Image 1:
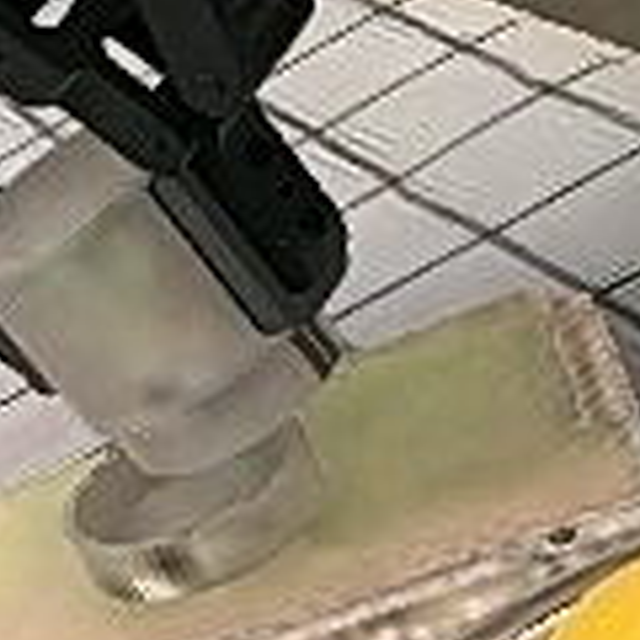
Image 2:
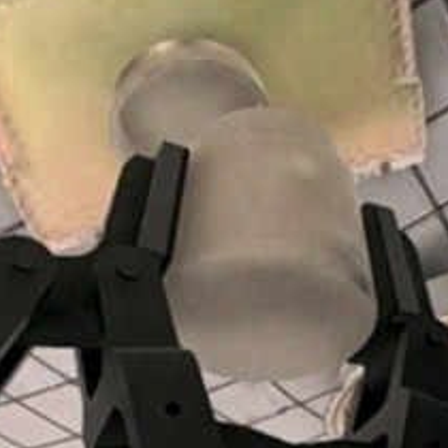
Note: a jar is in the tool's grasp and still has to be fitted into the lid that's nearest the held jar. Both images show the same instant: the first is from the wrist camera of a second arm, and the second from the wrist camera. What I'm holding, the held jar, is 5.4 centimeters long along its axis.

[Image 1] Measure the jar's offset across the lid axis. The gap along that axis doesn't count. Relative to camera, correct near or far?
Far
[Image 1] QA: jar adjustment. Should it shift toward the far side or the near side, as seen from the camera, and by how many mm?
Far side, 10.9 mm
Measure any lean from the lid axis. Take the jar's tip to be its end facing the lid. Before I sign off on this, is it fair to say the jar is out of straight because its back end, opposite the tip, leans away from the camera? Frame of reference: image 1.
Yes
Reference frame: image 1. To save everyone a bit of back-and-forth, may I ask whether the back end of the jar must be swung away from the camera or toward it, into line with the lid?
Toward
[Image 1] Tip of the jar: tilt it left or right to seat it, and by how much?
Left by 10°
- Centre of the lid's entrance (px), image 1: (179, 476)
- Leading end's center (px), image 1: (237, 399)
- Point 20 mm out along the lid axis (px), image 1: (133, 393)
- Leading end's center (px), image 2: (263, 169)
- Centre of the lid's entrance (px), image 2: (191, 130)
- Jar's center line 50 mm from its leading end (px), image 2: (264, 316)
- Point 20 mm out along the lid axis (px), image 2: (197, 174)
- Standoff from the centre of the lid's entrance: 14.8 mm
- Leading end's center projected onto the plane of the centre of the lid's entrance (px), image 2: (254, 138)
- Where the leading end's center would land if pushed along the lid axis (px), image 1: (271, 462)
